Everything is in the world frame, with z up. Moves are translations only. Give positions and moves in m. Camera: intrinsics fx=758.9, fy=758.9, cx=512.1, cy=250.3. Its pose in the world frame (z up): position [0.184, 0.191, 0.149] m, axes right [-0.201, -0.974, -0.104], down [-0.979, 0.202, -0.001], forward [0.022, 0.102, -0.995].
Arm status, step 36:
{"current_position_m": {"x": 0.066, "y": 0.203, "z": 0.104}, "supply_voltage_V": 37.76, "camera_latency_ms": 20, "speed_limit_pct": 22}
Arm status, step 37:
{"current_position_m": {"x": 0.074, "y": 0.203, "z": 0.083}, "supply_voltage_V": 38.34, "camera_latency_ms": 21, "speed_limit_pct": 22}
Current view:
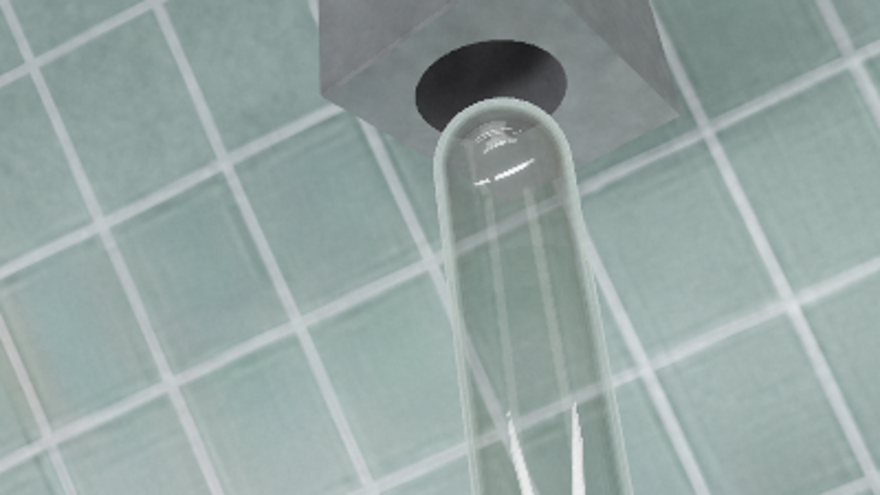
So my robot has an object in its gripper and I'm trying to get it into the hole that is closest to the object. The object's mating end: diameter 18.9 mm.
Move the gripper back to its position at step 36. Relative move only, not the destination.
{"x": -0.008, "y": 0.000, "z": 0.021}
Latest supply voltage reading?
38.34 V
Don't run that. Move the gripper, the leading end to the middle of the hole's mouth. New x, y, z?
{"x": 0.075, "y": 0.203, "z": 0.085}
